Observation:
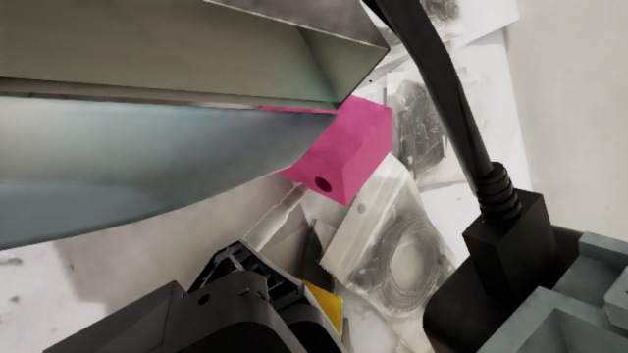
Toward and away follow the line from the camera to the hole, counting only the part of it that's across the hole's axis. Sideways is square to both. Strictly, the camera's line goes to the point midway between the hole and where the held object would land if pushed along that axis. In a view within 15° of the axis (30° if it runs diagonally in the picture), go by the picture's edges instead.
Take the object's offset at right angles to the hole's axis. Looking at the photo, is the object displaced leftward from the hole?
Yes
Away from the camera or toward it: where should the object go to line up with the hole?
Toward it
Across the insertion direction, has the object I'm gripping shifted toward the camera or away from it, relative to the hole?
It has shifted away from the camera.
